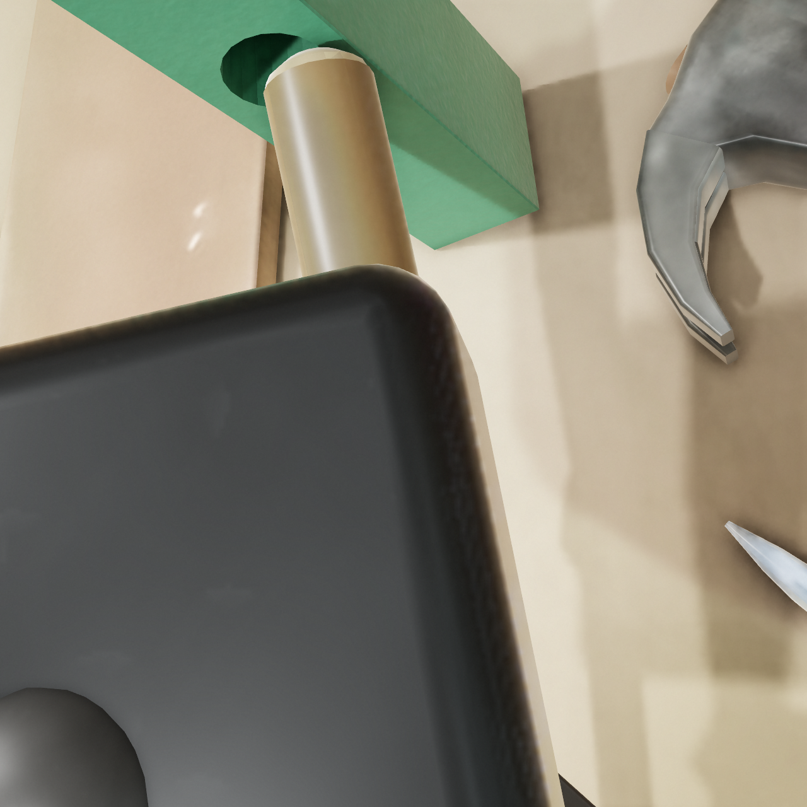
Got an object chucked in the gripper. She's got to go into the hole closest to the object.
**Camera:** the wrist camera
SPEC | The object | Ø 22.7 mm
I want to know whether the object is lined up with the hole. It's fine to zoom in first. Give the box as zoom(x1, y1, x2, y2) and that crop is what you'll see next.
zoom(170, 0, 570, 400)
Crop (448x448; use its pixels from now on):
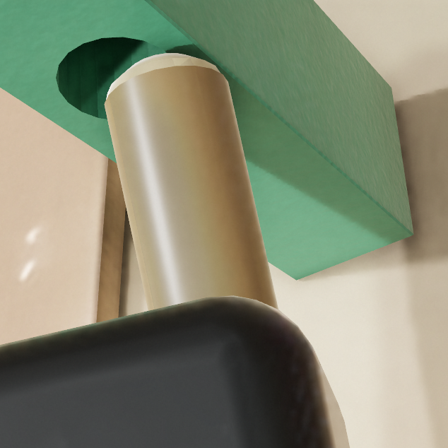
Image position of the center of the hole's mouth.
[119, 81]
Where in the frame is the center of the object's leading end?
[160, 68]
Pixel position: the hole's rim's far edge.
[123, 120]
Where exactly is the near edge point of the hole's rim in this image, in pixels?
[115, 36]
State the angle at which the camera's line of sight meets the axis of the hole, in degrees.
51 degrees
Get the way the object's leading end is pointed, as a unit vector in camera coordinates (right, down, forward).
[-0.21, -0.97, 0.06]
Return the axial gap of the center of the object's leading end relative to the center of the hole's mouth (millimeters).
3.0 mm
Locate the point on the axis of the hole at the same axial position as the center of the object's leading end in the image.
[120, 94]
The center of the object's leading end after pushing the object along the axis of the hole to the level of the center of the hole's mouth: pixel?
[159, 55]
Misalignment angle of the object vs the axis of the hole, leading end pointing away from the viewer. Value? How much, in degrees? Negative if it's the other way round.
-13
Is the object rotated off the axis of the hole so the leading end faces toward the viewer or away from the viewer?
Toward
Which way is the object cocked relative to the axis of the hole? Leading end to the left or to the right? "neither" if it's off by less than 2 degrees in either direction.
Left
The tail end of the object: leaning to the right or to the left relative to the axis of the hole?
Right
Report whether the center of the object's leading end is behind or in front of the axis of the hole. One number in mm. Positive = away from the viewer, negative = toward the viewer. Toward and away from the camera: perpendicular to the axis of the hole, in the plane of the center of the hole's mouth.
-7.0
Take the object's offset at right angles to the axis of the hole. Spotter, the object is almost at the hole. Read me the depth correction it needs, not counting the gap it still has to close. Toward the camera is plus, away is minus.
-7.0 mm
